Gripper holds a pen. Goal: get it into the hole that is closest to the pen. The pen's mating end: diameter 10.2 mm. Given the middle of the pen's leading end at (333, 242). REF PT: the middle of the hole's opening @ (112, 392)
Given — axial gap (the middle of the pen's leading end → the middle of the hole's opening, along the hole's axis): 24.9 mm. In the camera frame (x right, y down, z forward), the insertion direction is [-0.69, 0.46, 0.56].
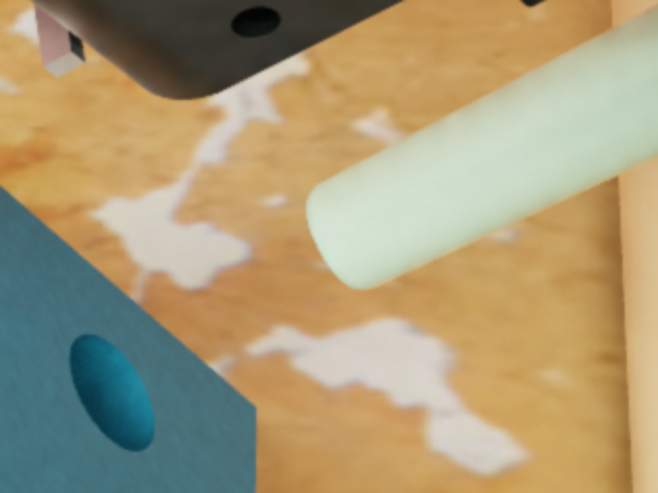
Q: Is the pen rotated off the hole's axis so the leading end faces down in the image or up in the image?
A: up
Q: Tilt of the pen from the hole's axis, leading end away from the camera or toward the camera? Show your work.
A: If it were straight, the pen would be seen about 65° from end-on
It's seen about 69° from end-on
Its back end leans 69 - 65 = 4° away from the camera, so its leading end points toward the camera
Final answer: toward
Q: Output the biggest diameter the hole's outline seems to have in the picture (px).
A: 131
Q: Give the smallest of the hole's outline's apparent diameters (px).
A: 63
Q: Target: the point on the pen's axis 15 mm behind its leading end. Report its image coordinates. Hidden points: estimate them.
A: (496, 161)
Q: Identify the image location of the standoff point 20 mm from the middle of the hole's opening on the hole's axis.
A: (301, 286)
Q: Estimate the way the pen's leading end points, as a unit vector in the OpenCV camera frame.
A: [-0.74, 0.43, 0.52]
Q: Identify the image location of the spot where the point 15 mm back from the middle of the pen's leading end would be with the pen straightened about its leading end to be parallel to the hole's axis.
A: (488, 155)
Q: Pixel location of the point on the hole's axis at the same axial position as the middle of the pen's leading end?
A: (350, 259)
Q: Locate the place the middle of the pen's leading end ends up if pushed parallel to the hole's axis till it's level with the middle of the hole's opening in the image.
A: (96, 375)
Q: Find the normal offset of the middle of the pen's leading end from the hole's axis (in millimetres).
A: 2.1
